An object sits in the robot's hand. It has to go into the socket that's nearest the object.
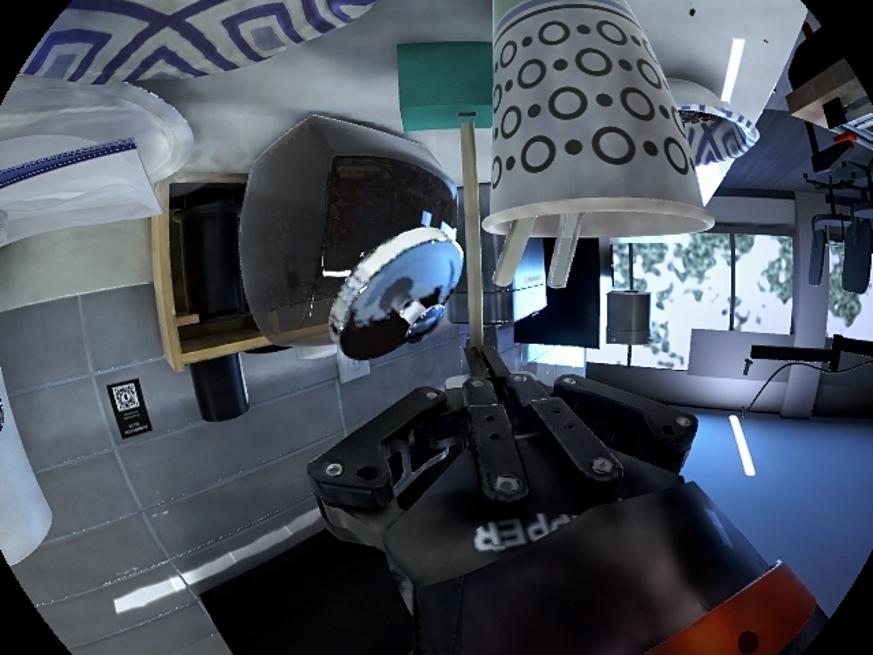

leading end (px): [467, 123]
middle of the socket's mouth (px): [466, 114]
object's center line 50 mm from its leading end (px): [472, 212]
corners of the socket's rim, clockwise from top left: [458, 112], [476, 112], [475, 116], [457, 116]
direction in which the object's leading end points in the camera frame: [-0.04, -0.99, -0.15]
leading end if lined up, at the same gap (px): [468, 125]
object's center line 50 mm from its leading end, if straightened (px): [474, 212]
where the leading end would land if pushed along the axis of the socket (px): [466, 112]

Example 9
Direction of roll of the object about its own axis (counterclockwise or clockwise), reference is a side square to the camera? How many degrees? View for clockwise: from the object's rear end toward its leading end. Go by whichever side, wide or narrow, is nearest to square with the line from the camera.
Can't tell exactly from this view: somewhere between 2.0 degrees clockwise and 44.0 degrees counterclockwise. I'd look again from closer, or from another side.

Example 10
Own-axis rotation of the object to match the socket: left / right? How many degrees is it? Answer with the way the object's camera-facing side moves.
Unclear from this view: somewhere between 14.0 degrees left and 31.0 degrees right. A closer look or another angle would help.

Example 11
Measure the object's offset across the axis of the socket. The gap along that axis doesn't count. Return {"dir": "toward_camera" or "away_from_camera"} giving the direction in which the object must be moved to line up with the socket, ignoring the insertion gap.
{"dir": "away_from_camera"}

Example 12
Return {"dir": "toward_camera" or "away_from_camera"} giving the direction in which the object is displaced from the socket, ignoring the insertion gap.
{"dir": "toward_camera"}

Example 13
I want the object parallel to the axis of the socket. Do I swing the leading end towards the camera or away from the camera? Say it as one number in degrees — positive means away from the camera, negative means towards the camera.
-1.5

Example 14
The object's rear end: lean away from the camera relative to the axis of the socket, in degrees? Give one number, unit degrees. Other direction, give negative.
-1.5

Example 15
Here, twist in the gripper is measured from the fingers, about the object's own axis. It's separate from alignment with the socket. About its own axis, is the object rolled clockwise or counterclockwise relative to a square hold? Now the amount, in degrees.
Unclear from this view: probably between 15.0 degrees clockwise and 30.0 degrees counterclockwise. I'd look again from closer, or from another side.

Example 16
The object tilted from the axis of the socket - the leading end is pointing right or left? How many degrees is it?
right, 1.2 degrees
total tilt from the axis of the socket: 1.9 degrees
